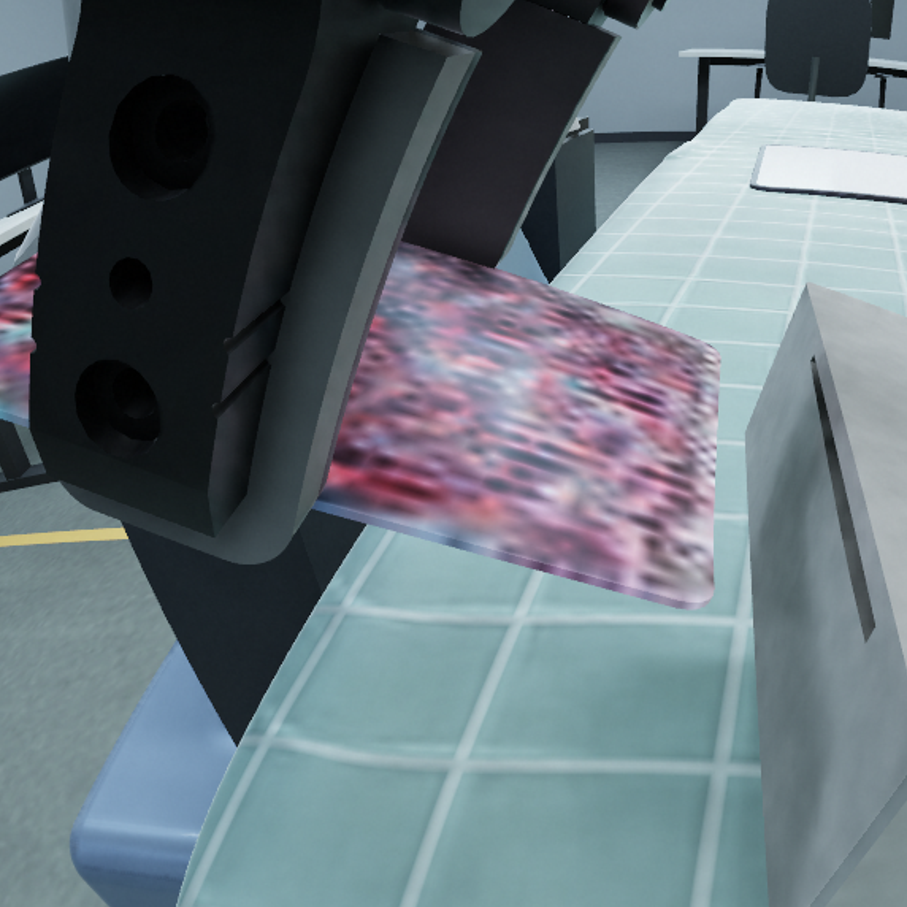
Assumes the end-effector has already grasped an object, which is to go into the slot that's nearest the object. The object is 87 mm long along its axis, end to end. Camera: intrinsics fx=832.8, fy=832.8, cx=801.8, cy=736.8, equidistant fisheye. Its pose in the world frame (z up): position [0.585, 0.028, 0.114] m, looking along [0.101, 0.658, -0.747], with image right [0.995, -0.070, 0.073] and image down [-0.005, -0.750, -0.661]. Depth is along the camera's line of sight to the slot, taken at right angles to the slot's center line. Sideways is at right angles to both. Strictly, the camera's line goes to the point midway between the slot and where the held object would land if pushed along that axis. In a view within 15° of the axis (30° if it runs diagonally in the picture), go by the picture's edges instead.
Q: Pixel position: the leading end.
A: [715, 449]
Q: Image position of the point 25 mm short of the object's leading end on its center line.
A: [491, 373]
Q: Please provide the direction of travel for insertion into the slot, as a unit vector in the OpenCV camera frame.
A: [0.93, 0.19, 0.32]
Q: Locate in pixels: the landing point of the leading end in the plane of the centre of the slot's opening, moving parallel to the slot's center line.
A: [822, 480]
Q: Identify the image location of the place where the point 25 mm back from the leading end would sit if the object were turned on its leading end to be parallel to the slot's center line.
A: [486, 393]
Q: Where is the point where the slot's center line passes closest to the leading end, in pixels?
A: [724, 429]
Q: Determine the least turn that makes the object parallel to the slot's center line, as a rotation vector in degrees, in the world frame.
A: [0, -5, 0]
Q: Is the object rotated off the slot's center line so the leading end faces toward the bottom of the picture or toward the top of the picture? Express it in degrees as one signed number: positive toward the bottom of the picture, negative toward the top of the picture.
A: 5
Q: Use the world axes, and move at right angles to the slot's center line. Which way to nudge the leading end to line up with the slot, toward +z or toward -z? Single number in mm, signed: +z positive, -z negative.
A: 2.6
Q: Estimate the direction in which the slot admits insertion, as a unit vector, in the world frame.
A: [0.96, 0.00, -0.30]
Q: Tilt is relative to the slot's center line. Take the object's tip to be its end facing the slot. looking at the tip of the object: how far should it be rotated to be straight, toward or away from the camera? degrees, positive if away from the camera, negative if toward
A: -2°
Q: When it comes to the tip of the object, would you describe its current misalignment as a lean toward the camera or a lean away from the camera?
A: Away
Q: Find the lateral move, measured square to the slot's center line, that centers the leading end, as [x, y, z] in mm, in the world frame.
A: [0.8, -0.4, 2.6]
